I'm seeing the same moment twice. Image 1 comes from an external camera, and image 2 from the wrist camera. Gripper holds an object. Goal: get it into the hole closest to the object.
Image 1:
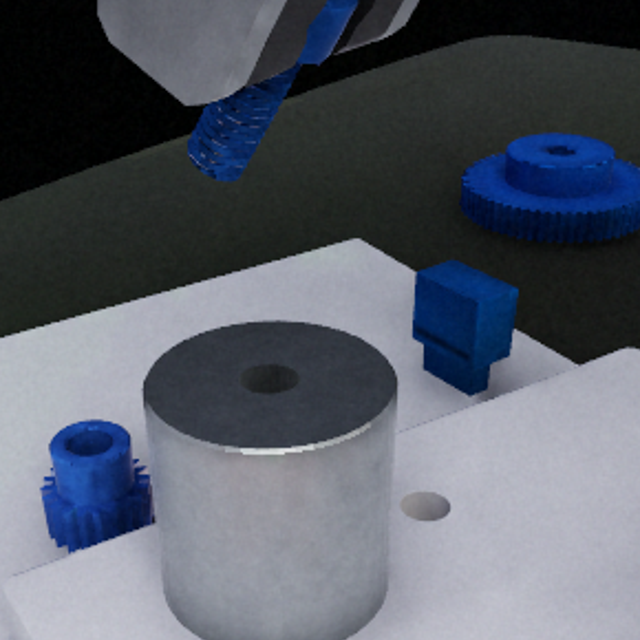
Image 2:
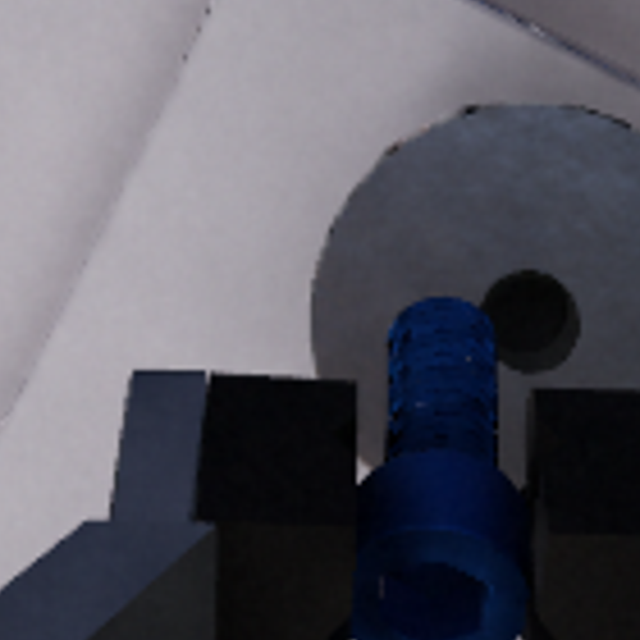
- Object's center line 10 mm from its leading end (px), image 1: (244,99)

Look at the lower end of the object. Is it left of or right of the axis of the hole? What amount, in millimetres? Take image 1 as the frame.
Left, 6 mm

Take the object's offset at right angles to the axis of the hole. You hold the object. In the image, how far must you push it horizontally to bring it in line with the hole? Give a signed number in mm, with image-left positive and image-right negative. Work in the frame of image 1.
-6 mm
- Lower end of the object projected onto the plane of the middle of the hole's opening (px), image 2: (437,294)
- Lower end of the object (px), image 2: (441,335)
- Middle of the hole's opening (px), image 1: (269,378)
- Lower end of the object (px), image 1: (213,160)

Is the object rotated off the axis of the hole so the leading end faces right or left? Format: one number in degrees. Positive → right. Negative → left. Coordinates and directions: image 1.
-25

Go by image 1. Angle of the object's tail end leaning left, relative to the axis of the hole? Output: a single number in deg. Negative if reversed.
-25
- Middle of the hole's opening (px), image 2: (529,322)
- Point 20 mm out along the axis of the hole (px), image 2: (541,345)
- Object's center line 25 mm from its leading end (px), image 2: (436,571)
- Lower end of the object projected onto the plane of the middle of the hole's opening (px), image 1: (226,399)

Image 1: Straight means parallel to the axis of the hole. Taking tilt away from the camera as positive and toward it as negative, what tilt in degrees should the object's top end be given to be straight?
+20°

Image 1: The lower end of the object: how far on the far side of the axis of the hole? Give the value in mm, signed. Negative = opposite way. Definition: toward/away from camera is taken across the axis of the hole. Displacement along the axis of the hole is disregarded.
-5
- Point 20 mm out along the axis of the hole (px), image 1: (265,256)
